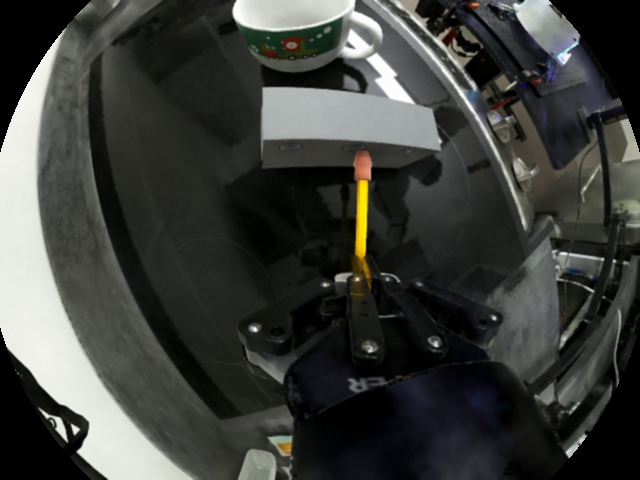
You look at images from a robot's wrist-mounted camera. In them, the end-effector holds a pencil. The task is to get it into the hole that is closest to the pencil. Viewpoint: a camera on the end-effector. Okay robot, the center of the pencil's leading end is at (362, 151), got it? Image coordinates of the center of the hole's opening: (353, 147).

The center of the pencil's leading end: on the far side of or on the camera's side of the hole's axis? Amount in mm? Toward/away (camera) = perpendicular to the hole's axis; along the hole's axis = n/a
Can't tell exactly from this view: probably between 1.0 mm to the camera's side and 9.0 mm to the far side. I'd look again from closer, or from another side.

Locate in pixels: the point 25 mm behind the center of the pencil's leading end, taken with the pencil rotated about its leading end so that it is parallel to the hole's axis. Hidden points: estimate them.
(366, 183)

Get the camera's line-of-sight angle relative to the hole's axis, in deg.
71

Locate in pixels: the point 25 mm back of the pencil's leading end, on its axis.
(362, 184)

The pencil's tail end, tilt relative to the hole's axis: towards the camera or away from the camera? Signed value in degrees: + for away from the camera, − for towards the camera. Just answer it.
3

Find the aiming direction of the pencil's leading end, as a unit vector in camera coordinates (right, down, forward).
[0.02, -0.99, -0.12]

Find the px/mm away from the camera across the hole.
0.4

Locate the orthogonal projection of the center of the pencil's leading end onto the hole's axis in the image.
(354, 151)

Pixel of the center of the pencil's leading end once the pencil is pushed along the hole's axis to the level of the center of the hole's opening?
(362, 148)
